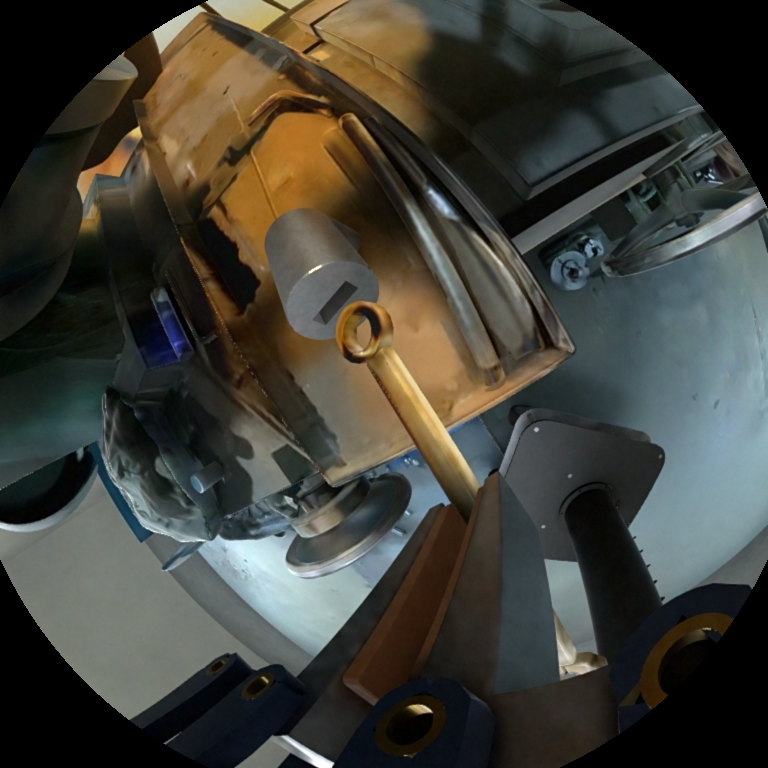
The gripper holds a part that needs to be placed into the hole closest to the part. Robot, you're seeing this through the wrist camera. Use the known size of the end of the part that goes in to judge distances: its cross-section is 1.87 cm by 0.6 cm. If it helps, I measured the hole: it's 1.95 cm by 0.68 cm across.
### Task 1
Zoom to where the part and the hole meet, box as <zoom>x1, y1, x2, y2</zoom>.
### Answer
<zoom>260, 250, 610, 600</zoom>
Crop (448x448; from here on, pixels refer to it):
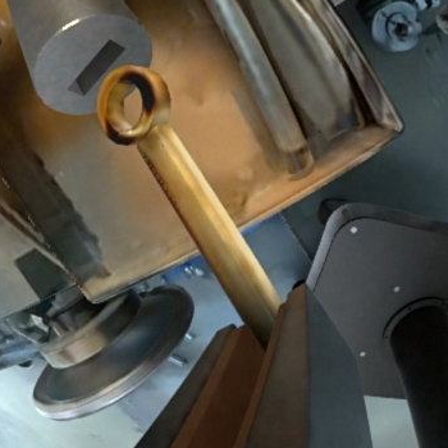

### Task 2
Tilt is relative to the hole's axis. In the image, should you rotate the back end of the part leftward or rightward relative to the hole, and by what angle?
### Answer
Leftward, 2.0°

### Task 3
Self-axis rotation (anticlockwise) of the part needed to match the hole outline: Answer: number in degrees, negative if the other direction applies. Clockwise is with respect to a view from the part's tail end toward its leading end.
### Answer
-11.8

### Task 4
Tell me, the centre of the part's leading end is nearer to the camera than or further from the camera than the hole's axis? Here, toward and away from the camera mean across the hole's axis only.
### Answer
Nearer

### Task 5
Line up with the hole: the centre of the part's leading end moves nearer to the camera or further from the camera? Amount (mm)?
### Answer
6 mm further

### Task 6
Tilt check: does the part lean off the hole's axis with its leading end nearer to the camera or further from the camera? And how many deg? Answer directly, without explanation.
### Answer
10.8° nearer

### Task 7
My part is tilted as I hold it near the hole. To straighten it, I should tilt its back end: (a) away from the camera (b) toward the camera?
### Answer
b

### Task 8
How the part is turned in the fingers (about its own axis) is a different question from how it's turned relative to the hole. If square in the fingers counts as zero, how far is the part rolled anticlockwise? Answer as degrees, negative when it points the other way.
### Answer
12.4

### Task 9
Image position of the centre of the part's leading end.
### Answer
(114, 78)

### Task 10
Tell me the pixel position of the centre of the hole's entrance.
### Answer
(95, 69)

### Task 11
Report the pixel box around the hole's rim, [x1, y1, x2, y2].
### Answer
[66, 39, 126, 96]

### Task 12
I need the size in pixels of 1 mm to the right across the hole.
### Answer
3.5

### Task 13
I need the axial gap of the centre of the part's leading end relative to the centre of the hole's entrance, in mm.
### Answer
13

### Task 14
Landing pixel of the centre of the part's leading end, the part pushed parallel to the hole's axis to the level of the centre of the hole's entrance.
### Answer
(98, 50)
